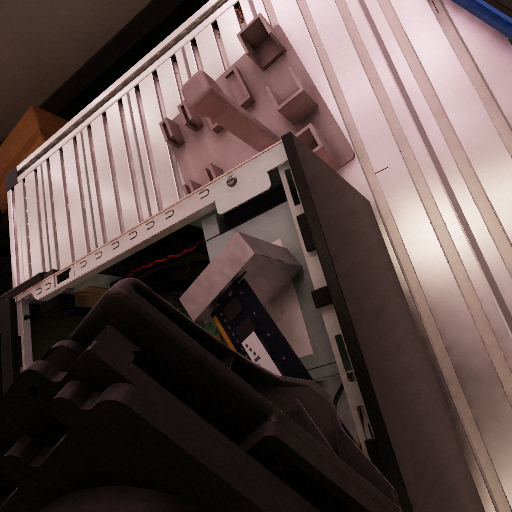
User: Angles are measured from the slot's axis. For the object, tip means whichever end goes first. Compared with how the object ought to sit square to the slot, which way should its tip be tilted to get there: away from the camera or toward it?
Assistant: Toward it
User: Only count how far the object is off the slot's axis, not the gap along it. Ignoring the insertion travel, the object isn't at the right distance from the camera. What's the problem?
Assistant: It's too far from the camera.
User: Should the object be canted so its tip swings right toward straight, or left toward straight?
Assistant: Left
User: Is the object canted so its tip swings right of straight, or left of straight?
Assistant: Right
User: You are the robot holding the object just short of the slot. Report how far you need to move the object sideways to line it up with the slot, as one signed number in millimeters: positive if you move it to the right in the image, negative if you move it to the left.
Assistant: +2.8 mm
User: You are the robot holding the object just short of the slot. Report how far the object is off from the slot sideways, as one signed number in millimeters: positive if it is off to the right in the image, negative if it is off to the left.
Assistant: -2.8 mm
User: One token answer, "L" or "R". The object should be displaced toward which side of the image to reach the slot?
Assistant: R
